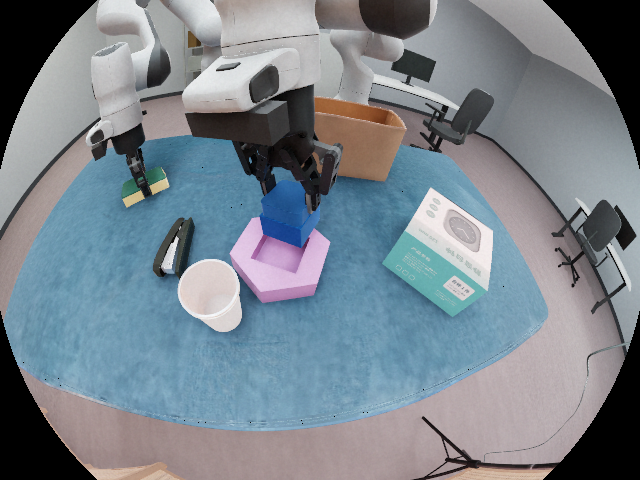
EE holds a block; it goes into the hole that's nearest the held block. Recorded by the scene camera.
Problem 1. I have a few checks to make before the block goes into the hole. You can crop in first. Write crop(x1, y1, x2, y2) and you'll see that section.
crop(210, 140, 360, 290)
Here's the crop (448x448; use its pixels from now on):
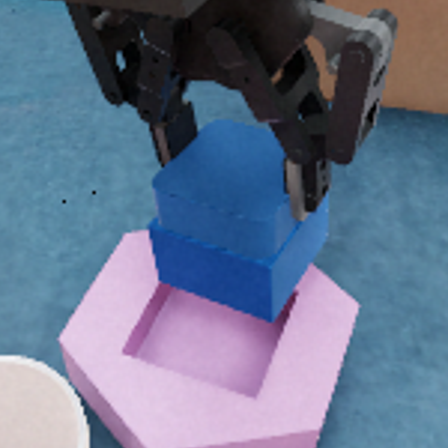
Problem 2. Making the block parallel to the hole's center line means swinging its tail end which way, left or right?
Right
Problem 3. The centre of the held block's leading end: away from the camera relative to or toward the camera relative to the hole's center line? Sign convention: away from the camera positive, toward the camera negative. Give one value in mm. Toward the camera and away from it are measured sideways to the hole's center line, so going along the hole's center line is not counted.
29.6
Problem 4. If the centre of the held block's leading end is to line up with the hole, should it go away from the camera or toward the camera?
Toward
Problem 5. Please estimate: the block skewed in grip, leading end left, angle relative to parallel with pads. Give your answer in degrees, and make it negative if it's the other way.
0
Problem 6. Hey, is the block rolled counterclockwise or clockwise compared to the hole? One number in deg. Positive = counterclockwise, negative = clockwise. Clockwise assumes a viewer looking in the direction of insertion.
-8
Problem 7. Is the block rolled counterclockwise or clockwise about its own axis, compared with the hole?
Clockwise
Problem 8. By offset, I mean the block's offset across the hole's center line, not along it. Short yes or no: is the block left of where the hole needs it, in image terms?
No
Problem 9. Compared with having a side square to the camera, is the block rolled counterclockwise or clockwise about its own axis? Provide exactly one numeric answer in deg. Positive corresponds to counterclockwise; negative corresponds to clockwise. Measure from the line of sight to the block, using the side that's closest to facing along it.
-31
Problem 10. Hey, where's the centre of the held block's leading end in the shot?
(244, 258)
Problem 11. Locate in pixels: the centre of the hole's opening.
(212, 321)
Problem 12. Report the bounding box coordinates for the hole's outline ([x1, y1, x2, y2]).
[119, 253, 299, 399]
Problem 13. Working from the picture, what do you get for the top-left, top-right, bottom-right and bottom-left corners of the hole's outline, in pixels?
(176, 253), (299, 291), (256, 399), (119, 353)
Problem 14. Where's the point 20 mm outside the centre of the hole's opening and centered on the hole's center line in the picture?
(213, 296)
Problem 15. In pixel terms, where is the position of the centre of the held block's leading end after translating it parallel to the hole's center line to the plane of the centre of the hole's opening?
(242, 278)
